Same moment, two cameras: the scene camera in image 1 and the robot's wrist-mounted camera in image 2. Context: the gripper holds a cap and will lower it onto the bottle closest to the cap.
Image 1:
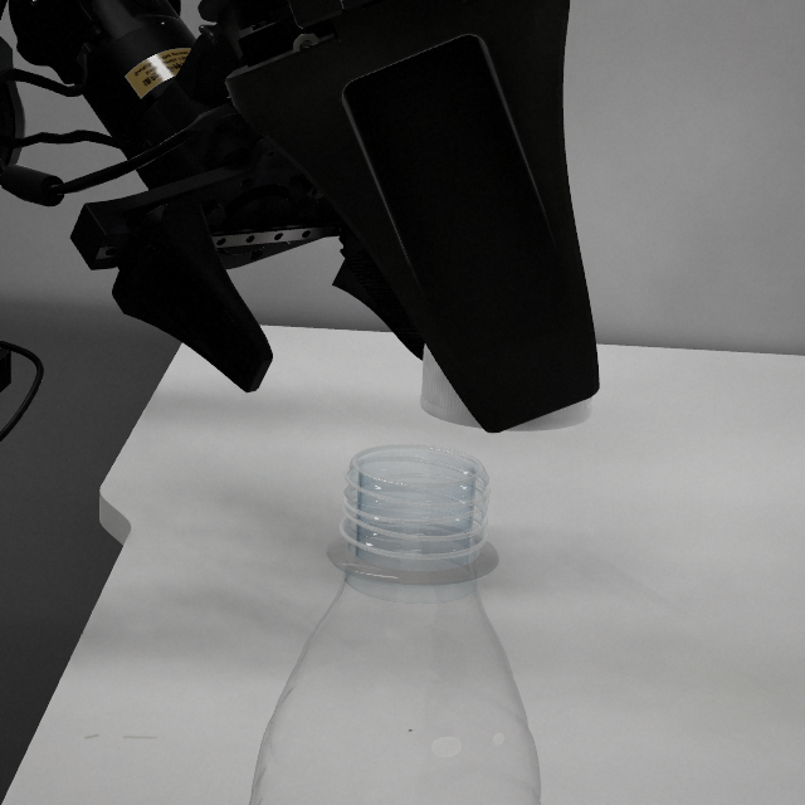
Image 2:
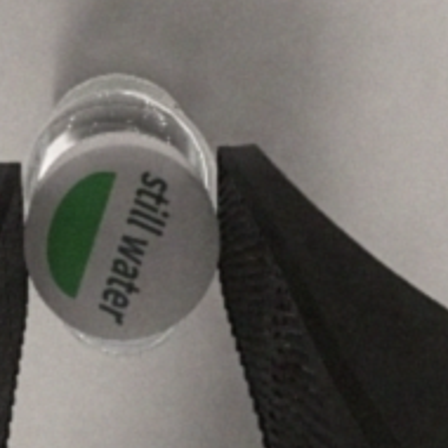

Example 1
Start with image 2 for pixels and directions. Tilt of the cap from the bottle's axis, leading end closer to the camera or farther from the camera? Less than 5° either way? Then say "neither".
neither
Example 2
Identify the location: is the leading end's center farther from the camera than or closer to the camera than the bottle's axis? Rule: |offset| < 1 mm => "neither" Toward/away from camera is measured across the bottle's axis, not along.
closer
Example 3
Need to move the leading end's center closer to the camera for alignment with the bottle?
no
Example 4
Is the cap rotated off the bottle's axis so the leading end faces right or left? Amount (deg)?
right, 0.2°
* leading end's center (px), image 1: [506, 407]
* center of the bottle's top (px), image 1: [418, 462]
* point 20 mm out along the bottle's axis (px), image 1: [424, 357]
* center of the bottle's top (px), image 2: [123, 289]
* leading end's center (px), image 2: [121, 222]
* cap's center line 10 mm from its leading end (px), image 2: [121, 240]
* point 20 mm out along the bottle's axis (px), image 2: [125, 333]
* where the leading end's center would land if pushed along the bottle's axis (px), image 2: [120, 206]
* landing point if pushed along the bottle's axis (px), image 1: [501, 468]
